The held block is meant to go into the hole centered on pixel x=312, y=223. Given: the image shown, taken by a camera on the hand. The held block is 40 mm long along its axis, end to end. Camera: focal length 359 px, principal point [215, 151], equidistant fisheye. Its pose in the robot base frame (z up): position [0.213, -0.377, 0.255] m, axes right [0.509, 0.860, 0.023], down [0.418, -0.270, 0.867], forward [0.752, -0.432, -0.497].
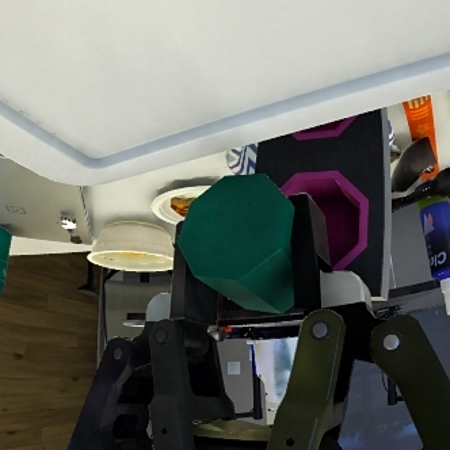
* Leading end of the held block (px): [274, 267]
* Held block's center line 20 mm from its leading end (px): [254, 248]
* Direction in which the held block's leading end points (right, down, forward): [0.47, 0.60, 0.65]
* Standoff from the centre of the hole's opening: 10 mm
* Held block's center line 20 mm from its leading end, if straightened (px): [252, 259]
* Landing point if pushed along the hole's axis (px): [282, 270]
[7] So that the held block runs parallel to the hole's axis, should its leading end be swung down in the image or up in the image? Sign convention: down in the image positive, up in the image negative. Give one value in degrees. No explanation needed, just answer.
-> -12
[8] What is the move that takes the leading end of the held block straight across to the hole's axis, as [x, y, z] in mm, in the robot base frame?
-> [0.0, 15.2, -18.0]
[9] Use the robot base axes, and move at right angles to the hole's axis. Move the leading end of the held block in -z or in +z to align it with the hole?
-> -z
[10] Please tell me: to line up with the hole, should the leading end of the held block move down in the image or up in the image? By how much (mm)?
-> 18 mm up
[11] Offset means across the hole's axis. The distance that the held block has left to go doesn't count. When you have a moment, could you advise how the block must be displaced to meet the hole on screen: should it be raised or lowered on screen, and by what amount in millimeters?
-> Raised, 18 mm
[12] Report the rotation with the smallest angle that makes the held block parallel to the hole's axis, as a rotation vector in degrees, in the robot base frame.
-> [0, 12, 2]
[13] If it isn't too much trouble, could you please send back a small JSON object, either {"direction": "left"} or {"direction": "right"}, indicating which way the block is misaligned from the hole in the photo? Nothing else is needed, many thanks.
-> {"direction": "left"}
